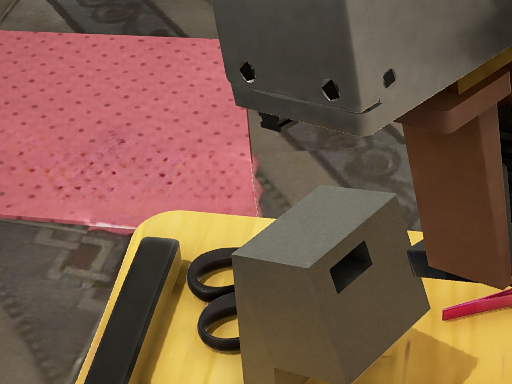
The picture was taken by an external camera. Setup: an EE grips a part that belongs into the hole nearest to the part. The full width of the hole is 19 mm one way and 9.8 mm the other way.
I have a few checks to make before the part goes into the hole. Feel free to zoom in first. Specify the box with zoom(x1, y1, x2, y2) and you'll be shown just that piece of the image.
zoom(290, 130, 480, 320)
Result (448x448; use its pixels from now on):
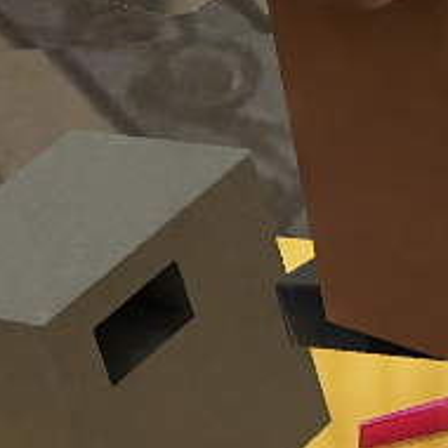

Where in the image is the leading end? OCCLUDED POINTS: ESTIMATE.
x=322, y=285

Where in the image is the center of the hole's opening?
x=144, y=322

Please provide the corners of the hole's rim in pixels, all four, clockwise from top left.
x=92, y=329, x=176, y=258, x=194, y=316, x=112, y=388

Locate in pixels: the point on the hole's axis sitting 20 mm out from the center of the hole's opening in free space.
x=253, y=342

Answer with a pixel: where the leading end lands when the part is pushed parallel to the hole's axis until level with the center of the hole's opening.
x=154, y=259

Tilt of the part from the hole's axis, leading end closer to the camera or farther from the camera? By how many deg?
Farther, 4°

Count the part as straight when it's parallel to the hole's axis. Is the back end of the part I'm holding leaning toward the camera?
Yes.

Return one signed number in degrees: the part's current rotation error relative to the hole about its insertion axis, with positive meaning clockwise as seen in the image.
7

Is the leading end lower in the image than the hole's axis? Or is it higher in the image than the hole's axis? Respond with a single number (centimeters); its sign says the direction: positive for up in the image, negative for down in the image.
+0.90

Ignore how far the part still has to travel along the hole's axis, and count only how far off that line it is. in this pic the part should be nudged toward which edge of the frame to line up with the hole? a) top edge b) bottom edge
b

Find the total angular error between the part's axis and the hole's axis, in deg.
5°
